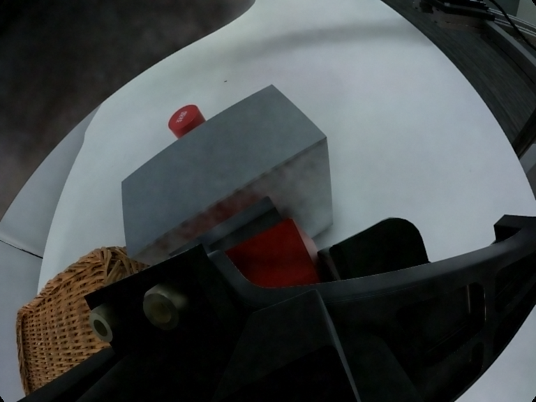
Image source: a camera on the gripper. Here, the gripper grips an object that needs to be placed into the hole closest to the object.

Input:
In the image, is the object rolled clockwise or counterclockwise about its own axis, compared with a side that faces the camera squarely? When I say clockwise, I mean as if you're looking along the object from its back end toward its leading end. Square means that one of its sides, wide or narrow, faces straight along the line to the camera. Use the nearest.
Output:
Counterclockwise
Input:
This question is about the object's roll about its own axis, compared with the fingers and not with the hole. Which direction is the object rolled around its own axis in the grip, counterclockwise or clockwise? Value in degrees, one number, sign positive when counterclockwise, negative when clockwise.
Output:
+7
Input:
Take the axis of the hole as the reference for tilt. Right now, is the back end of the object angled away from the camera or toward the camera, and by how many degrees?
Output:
Away from the camera, 2 degrees
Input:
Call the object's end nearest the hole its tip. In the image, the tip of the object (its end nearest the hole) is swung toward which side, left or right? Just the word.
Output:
right
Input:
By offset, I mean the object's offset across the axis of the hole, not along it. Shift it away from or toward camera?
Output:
Toward
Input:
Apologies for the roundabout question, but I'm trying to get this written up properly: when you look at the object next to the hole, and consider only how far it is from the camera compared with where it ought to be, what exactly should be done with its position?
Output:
Move it closer to the camera
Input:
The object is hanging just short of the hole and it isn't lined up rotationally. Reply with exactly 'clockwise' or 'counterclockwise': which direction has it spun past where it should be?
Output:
counterclockwise
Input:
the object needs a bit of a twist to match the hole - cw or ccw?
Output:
cw
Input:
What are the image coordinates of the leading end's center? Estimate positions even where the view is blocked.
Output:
[263, 250]
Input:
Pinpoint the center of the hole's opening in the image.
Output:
[238, 243]
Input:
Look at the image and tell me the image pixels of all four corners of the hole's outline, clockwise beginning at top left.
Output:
[167, 254], [268, 195], [291, 233], [219, 274]
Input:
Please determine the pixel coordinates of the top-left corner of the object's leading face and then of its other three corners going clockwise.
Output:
[201, 262], [290, 215], [313, 239], [246, 272]
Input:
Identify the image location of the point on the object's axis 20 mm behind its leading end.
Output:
[276, 284]
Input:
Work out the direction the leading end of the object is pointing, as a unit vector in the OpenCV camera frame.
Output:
[-0.35, -0.80, 0.49]
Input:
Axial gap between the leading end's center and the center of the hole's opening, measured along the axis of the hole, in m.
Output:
0.0040 m
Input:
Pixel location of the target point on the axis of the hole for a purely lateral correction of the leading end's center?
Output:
[241, 250]
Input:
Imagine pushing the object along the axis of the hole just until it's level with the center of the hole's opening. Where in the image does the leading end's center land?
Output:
[260, 244]
